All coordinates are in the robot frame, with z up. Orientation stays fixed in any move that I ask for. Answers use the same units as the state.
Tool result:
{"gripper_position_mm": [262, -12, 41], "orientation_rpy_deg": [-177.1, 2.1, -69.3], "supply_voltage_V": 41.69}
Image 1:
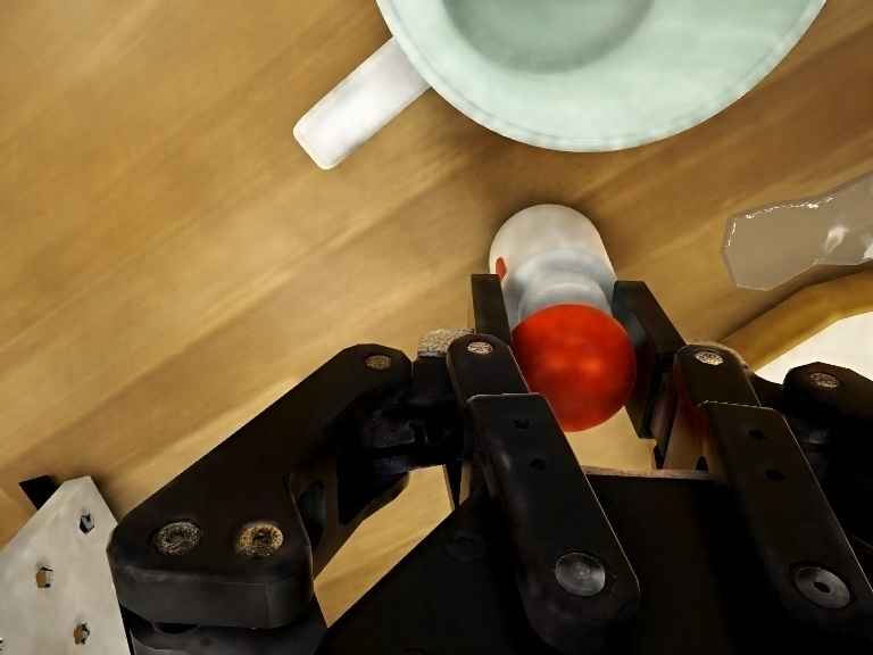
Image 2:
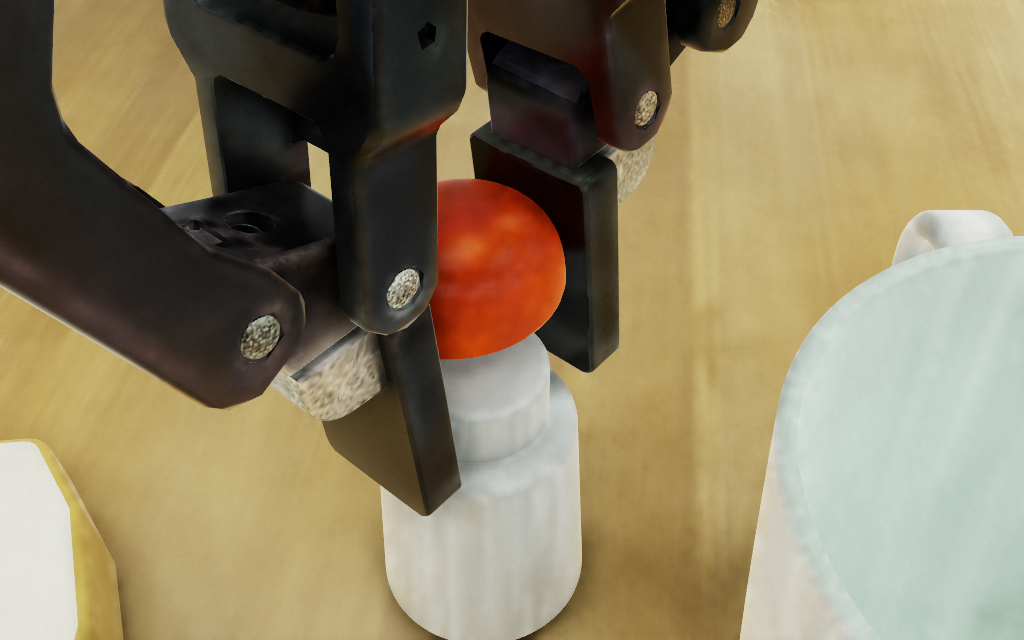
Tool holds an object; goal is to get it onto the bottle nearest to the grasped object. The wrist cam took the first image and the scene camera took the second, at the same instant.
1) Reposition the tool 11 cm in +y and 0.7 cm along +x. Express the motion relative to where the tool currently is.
[7, 110, 0]
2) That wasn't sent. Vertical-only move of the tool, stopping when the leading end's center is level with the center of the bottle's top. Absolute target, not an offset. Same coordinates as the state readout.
[262, -12, 29]
